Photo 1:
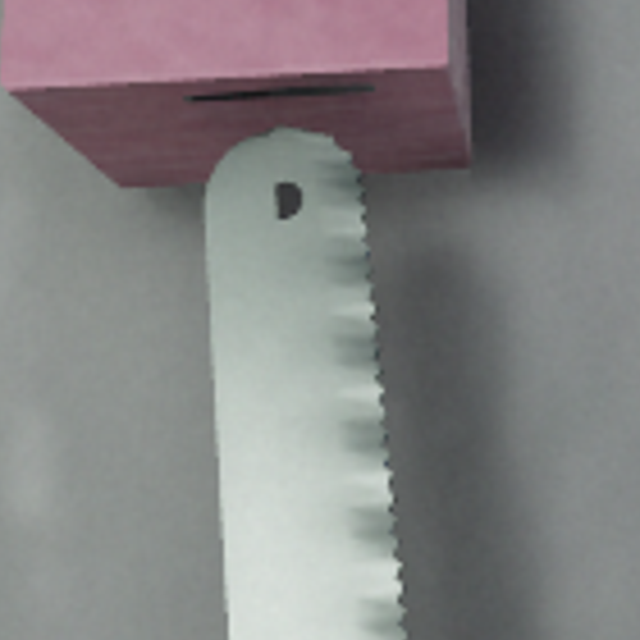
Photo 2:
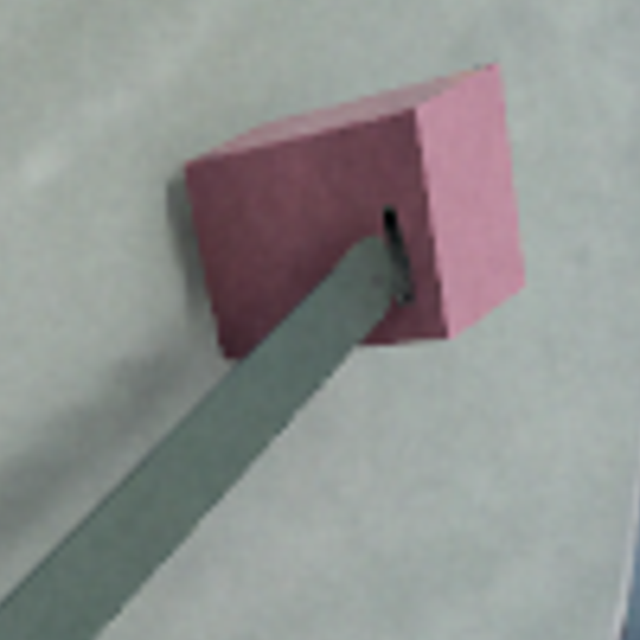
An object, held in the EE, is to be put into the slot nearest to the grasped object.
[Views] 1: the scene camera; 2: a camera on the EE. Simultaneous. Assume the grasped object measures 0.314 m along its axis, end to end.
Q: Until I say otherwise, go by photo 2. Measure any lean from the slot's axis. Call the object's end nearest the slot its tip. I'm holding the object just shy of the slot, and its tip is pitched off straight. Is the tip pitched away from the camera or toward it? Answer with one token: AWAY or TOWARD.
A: AWAY

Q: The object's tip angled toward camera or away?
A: away

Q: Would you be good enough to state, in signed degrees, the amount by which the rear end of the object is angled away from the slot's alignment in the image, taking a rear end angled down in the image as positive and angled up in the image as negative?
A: +8°

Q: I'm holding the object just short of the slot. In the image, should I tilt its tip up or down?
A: Down
